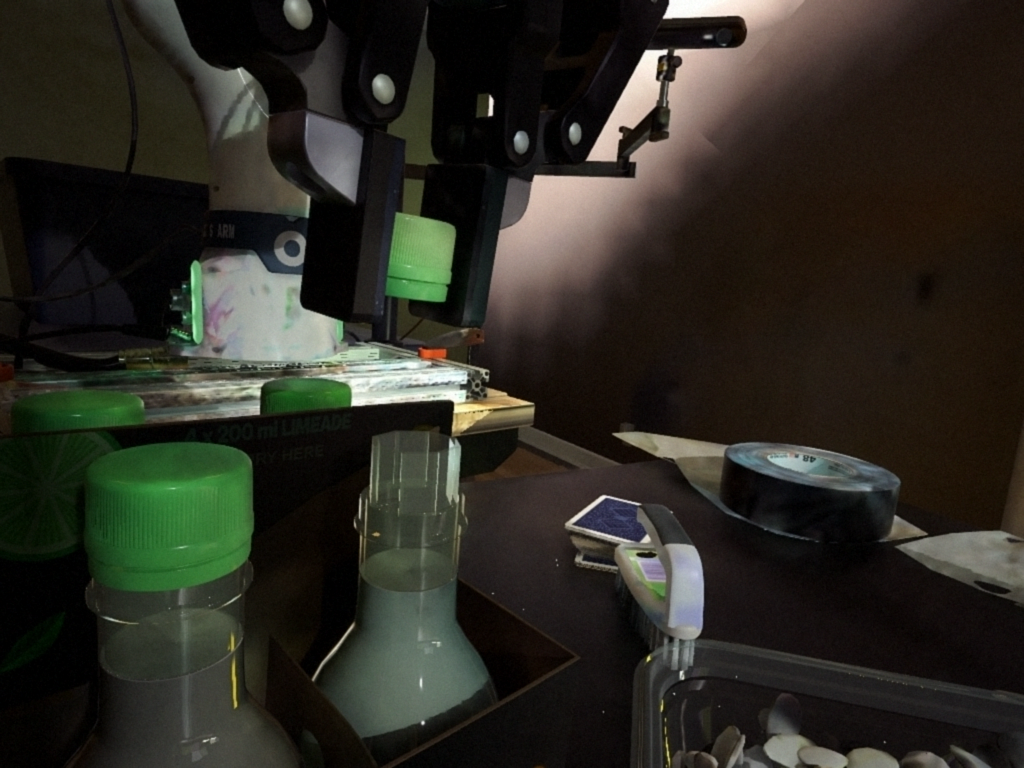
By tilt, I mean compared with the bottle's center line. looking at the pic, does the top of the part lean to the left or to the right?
right
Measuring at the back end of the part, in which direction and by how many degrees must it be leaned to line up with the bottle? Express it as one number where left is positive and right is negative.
+5°
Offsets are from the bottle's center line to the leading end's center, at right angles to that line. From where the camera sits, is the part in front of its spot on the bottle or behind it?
behind
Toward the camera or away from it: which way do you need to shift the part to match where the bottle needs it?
Toward
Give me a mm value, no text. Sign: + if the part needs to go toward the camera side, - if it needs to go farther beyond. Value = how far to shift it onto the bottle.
11.4
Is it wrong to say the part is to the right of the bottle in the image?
Yes
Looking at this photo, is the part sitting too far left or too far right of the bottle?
It's sitting too far left.
